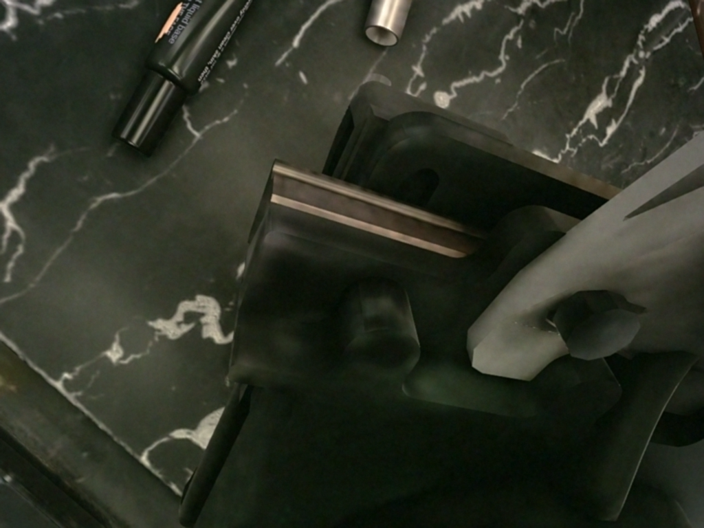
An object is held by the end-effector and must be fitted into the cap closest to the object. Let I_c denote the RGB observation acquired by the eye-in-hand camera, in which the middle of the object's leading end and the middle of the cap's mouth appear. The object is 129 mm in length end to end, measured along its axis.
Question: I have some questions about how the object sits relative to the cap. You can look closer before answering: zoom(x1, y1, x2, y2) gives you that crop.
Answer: zoom(330, 10, 430, 110)
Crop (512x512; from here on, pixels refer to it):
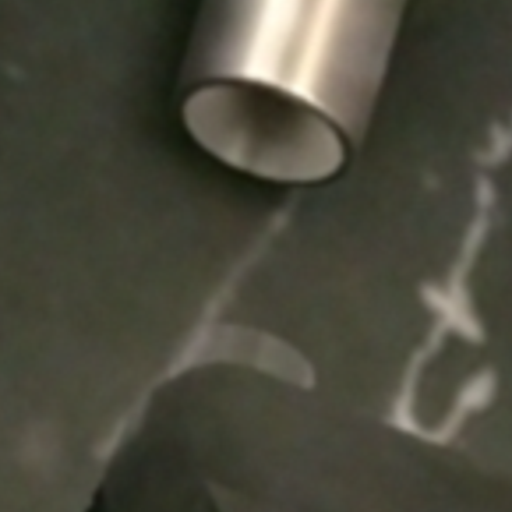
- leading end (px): (242, 364)
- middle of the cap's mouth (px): (263, 134)
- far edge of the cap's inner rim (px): (252, 172)
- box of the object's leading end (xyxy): [172, 323, 313, 403]
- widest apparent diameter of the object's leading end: 144 px
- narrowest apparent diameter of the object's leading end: 72 px
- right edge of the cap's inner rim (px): (341, 161)
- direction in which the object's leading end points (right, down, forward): [0.23, -0.96, 0.13]
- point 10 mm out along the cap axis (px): (222, 265)
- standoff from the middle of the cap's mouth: 16.5 mm
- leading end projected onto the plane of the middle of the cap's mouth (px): (309, 147)
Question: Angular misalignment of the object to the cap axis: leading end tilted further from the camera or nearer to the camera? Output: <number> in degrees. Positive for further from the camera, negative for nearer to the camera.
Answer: 6
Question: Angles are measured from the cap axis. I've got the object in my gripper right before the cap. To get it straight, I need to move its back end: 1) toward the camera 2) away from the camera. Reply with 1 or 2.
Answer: 2
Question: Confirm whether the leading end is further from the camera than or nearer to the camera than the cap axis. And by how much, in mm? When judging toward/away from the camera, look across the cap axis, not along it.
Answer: 0.4 mm nearer
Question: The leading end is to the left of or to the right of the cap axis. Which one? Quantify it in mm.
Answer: 3.5 mm right
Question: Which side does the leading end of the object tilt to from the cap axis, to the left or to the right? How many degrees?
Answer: 3 degrees left
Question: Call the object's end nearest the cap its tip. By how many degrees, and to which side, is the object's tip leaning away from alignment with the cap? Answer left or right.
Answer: 3 degrees, left
